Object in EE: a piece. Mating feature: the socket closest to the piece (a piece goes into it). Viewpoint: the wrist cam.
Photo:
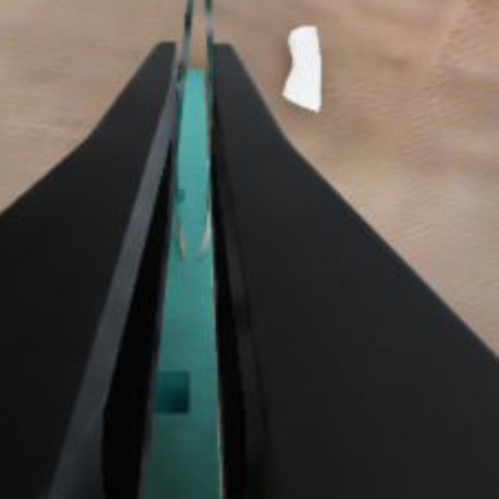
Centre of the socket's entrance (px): [163, 391]
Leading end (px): [190, 254]
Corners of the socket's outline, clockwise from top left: [138, 370], [189, 370], [189, 413], [134, 414]
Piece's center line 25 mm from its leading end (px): [193, 152]
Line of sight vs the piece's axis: 36.9 deg
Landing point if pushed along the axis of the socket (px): [185, 382]
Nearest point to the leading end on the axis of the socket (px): [167, 261]

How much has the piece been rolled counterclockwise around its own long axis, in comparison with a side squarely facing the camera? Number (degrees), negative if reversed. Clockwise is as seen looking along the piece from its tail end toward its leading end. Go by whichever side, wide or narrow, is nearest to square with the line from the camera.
0.9

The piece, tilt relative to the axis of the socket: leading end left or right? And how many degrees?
0.8 deg right

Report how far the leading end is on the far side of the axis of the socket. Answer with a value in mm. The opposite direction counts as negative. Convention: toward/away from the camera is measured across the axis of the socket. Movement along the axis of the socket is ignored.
1.8

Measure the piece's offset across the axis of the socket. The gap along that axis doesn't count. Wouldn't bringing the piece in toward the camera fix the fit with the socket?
Yes

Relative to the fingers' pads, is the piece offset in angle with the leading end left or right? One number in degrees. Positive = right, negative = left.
-1.1

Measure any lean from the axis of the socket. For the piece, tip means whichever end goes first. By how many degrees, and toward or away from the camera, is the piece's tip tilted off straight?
11.3 degrees, away from the camera.

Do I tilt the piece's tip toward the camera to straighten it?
Yes.
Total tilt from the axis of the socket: 11.3 deg
